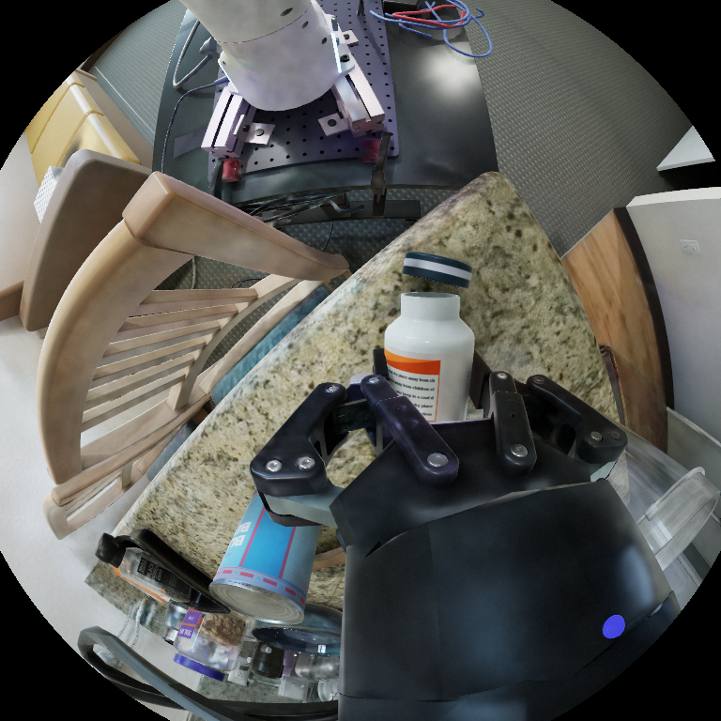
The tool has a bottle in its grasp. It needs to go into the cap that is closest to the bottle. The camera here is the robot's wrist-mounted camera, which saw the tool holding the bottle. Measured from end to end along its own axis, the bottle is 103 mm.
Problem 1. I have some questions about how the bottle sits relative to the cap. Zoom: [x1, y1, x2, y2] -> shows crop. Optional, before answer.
[330, 230, 520, 420]
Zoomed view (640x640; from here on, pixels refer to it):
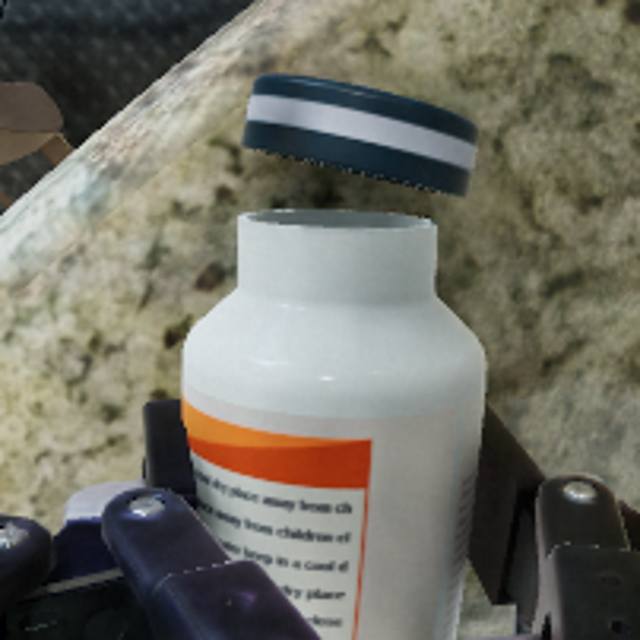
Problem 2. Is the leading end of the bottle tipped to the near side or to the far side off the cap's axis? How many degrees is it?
near side, 3.5 deg
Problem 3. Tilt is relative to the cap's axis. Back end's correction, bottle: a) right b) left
b
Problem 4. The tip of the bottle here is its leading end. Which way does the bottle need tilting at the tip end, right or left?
Right
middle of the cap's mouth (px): (353, 172)
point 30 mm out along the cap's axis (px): (316, 339)
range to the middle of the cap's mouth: 16.6 cm
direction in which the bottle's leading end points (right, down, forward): [-0.03, -0.95, -0.32]
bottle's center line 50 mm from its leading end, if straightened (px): (269, 509)
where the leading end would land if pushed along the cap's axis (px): (348, 169)
